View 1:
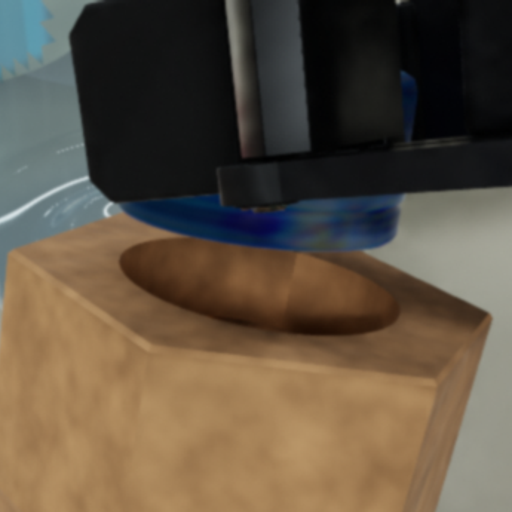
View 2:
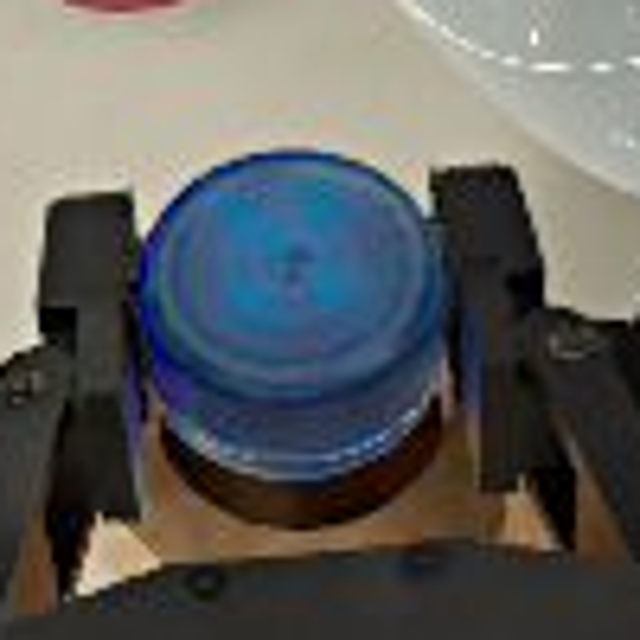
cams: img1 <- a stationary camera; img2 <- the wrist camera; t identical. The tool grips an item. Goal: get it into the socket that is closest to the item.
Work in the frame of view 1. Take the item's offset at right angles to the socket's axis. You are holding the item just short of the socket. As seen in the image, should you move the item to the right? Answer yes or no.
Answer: Yes
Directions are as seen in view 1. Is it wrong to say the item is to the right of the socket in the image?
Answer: Yes
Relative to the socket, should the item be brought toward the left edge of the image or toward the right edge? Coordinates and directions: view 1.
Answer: It should be brought toward the right edge.
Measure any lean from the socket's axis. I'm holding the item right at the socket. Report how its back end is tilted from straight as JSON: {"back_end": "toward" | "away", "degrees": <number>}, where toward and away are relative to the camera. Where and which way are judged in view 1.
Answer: {"back_end": "away", "degrees": 3}
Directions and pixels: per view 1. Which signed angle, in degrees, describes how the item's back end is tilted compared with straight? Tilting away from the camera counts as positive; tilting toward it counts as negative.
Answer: +3°
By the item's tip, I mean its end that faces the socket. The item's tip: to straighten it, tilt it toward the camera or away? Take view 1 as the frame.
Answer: Away, by 3°.
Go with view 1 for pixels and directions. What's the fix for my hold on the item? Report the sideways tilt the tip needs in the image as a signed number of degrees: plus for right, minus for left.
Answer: -4°
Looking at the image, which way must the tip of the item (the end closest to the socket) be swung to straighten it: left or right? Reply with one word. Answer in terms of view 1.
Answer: left
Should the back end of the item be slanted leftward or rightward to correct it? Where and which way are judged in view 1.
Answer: It should be slanted rightward.
